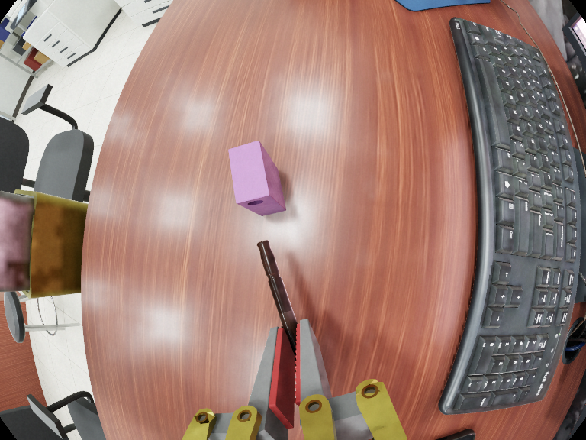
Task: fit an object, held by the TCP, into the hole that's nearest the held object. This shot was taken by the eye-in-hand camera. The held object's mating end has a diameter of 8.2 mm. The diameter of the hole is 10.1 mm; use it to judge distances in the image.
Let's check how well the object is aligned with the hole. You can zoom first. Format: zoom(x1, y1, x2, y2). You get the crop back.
zoom(190, 190, 330, 330)
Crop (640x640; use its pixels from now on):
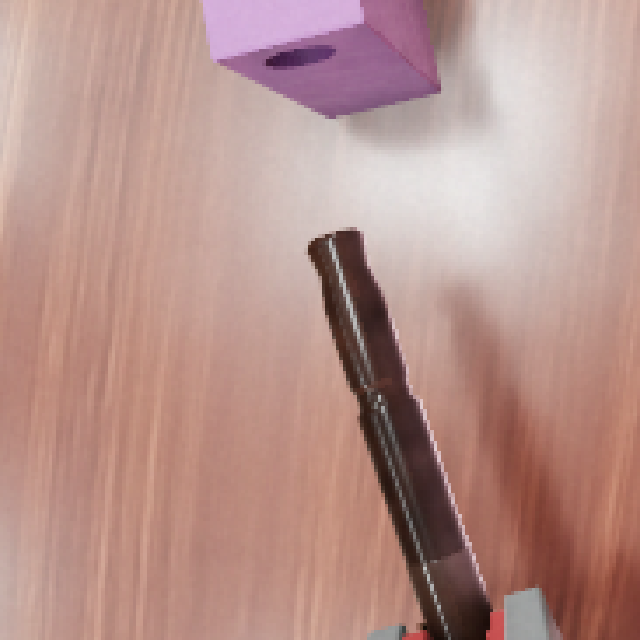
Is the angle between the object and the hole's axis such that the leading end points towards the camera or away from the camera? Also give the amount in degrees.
4° away
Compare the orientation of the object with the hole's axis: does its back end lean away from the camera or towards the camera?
towards
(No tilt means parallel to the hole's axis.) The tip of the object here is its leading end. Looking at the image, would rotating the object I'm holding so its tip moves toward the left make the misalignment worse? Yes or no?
Yes
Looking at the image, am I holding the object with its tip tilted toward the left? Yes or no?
Yes
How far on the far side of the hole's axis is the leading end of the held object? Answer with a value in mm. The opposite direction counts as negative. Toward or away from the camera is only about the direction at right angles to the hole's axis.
-0.2
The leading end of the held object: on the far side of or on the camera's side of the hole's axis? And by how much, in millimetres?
0.2 mm to the camera's side
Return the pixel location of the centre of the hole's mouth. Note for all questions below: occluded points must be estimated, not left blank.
(300, 57)
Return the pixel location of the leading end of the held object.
(333, 236)
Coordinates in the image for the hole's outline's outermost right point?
(337, 50)
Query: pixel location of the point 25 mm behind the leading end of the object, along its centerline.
(391, 416)
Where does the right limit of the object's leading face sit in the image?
(362, 226)
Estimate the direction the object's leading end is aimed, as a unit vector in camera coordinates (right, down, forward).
[-0.31, -0.93, 0.19]
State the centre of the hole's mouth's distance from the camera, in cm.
15.2 cm
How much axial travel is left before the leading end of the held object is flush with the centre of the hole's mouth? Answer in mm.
24.7 mm
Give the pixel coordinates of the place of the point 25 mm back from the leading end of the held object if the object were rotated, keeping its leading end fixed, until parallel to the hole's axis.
(371, 421)
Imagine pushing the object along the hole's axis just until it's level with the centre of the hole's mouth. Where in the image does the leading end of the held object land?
(299, 57)
